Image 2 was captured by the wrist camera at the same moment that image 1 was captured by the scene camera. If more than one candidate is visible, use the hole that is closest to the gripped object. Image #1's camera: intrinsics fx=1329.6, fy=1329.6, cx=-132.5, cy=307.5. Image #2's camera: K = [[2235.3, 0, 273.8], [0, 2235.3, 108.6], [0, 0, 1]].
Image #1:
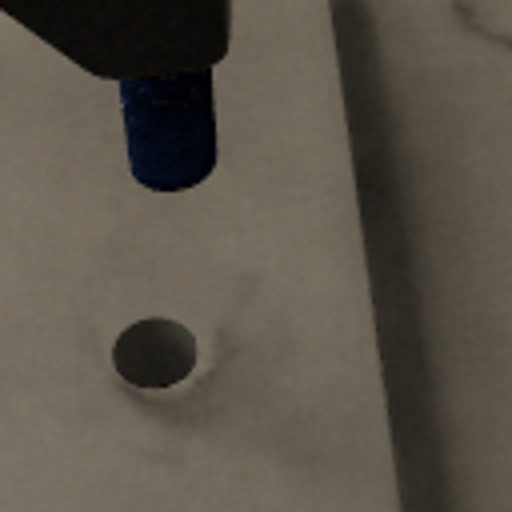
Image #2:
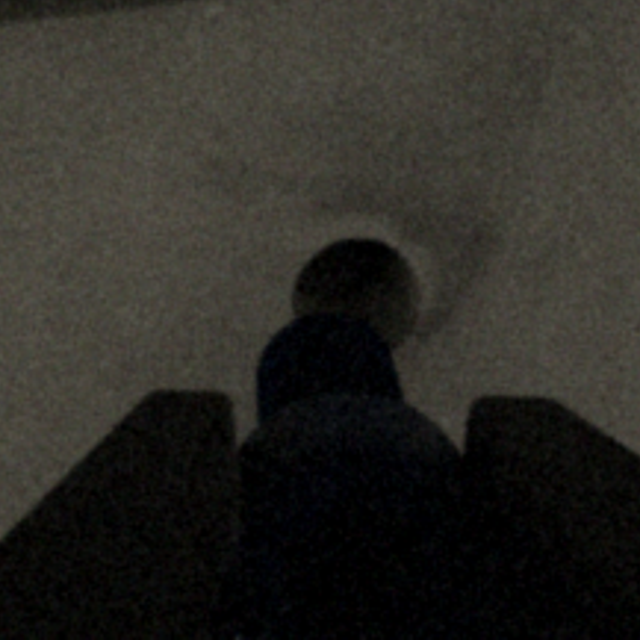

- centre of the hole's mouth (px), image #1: (155,352)
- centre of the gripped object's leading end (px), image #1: (173,162)
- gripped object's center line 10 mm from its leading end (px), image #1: (165,84)
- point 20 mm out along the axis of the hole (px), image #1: (134,240)
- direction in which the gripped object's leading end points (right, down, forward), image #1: [0.25, 0.62, 0.75]
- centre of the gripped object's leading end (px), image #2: (325,375)
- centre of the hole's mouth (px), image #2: (357,300)
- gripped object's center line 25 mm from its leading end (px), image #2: (352,549)
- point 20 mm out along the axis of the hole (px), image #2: (397,401)
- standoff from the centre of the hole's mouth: 25.6 mm
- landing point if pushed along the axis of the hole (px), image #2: (285,250)
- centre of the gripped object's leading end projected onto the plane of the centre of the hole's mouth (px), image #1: (194,314)

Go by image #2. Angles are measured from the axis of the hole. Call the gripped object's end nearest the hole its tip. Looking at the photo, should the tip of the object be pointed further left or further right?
It should be pointed further left.

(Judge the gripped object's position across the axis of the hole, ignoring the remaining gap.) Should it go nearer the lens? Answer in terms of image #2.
No

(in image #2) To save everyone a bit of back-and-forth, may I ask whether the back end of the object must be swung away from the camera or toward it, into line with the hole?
Away

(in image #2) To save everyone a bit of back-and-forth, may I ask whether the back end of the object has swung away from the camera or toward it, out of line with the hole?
Toward

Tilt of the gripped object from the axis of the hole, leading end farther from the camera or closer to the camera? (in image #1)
closer

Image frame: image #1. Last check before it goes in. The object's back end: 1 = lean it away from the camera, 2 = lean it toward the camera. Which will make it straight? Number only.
2
